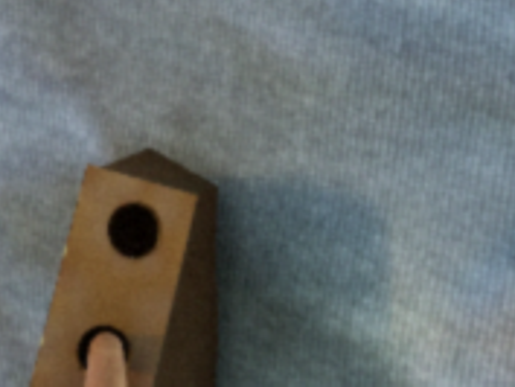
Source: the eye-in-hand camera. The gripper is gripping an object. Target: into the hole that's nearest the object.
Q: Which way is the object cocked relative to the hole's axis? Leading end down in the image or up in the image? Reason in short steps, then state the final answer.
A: Leading end at (106, 349)
30 mm back along its center line: (106, 379)
If it were straight, that would be at (107, 360)
The difference has a component of 18.4 px down in the image
At about 7.0 px/mm, that's 18.4 / 7.0 = 2.6 mm
Its back end leans asin(2.6 / 30) = 5° that way, so its leading end points up in the image
=> up
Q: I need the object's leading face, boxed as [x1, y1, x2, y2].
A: [89, 331, 122, 366]
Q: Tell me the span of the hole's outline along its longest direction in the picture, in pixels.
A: 61
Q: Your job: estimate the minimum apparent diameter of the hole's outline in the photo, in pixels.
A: 56
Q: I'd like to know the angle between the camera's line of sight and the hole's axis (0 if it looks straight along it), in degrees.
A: 3
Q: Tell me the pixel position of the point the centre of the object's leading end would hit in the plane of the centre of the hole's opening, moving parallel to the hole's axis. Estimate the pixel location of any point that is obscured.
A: (106, 348)
